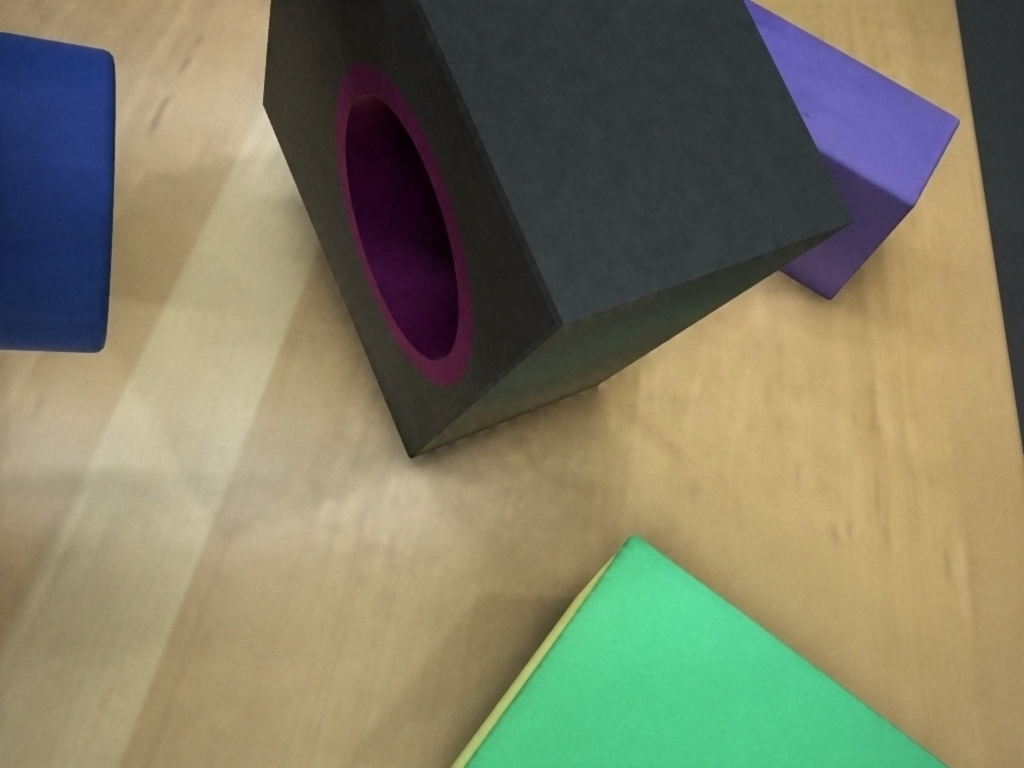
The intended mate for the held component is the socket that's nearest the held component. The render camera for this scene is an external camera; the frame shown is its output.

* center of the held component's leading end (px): [109, 206]
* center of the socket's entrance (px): [397, 233]
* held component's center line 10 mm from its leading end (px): [24, 197]
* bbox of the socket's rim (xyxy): [345, 95, 458, 360]
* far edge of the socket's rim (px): [359, 238]
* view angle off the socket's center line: 71.6°
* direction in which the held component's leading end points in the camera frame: [0.89, 0.03, 0.45]
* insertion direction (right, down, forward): [0.87, -0.33, 0.38]
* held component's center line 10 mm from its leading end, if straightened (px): [29, 225]
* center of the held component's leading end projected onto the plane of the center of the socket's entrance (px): [381, 142]
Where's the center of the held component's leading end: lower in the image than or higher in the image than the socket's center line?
higher
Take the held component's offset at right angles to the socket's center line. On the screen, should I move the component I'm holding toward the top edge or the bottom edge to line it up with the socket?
bottom
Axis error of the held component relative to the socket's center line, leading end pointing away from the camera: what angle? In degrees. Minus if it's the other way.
0.7
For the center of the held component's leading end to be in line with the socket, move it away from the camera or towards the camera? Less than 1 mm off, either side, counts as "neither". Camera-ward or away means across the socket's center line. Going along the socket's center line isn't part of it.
away
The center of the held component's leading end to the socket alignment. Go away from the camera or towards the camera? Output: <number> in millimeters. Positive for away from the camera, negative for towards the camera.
4.7
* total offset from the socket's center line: 14.9 mm
